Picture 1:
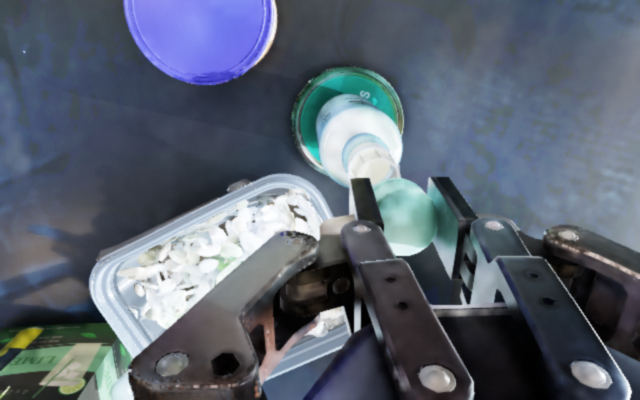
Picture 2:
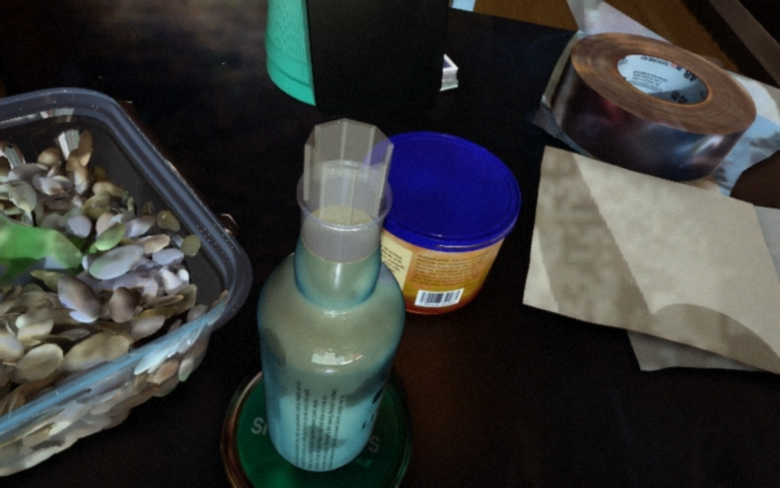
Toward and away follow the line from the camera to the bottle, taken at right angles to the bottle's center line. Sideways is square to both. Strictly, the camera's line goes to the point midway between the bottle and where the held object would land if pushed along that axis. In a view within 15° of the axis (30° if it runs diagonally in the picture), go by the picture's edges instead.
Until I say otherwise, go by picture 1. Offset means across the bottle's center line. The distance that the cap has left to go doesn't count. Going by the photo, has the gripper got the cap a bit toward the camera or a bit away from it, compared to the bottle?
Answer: A bit away from the camera, 6.8 mm.

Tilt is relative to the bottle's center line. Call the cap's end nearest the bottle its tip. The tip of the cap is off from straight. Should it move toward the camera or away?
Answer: toward

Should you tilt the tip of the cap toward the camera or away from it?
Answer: toward

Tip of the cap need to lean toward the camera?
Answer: Yes
